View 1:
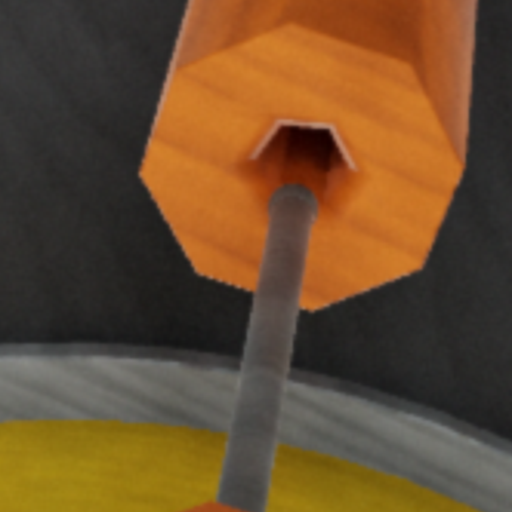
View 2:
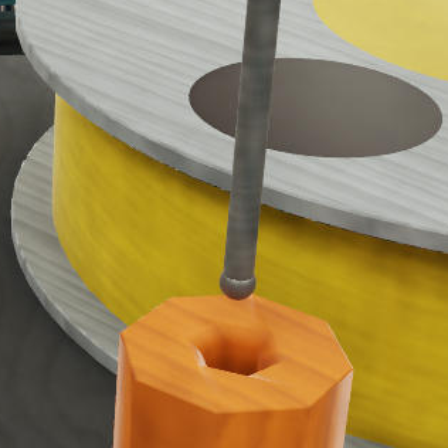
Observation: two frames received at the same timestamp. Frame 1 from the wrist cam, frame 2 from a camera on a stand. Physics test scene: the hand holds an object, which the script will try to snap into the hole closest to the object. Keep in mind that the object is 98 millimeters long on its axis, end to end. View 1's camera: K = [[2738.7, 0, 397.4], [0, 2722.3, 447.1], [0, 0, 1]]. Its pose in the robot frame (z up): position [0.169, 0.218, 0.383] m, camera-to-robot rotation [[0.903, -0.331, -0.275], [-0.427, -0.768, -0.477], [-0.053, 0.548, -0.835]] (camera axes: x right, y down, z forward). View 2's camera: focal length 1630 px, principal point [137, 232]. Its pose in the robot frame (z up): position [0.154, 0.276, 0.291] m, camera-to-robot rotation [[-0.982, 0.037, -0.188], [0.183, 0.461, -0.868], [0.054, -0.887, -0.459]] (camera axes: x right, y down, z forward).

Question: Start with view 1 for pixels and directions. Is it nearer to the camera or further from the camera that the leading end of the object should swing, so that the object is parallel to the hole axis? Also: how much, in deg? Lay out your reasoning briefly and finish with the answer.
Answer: If it were straight, the object would be seen about 28° from end-on
It's seen about 29° from end-on
Its rear end leans 29 - 28 = 1° further from the camera, so its leading end points nearer to the camera
Answer: 1° further

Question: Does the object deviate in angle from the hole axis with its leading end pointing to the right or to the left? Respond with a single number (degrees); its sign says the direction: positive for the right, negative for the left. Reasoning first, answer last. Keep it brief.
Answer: Leading end at [295, 196]
30 mm back along its center line: [254, 427]
If it were straight, that would be at [253, 426]
The difference has a component of 0.9 px to the right
At about 16.36 px/mm, that's 0.9 / 16.36 = 0.1 mm
Its rear end leans asin(0.1 / 30) = 0° that way
Answer: 0

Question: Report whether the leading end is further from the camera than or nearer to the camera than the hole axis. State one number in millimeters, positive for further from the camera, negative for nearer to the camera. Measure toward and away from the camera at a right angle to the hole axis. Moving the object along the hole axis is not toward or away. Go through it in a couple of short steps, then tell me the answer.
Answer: View 1: leading end at [295, 196], hole at [300, 172]
View 2: leading end at [236, 298], hole at [235, 348]
Let g be the gap along the axis, d the offset away from view 1's camera, and s the offset to the right in view 1
s ≈ -0.1 mm
In view 1 it looks 1.8 mm out along the axis: 0.47 g + 0.88 d = 1.8
In view 2 it looks 4.9 mm out along the axis: 0.86 g + 0.49 d + 0.17 s = 4.9
Solving: g = 6.5 mm, d = -1.4 mm
Answer: -1.4
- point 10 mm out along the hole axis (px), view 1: [288, 238]
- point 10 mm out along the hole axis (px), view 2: [244, 261]
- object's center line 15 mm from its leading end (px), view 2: [249, 158]
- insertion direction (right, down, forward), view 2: [-0.05, 0.89, 0.46]
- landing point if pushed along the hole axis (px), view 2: [230, 355]
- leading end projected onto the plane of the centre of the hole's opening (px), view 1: [302, 153]
